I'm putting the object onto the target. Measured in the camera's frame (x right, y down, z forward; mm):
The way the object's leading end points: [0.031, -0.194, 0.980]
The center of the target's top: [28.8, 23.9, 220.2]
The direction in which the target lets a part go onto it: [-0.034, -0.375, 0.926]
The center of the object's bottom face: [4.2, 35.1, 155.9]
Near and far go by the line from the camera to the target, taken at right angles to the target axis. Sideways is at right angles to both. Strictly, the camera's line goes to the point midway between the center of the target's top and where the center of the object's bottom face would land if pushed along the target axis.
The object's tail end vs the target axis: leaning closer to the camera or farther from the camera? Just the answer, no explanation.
Closer
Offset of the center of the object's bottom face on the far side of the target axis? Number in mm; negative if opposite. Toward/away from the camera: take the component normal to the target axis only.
-19.3
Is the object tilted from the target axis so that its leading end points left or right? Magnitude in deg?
Right, 1.2°
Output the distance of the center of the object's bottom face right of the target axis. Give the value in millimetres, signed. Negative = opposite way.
-23.0
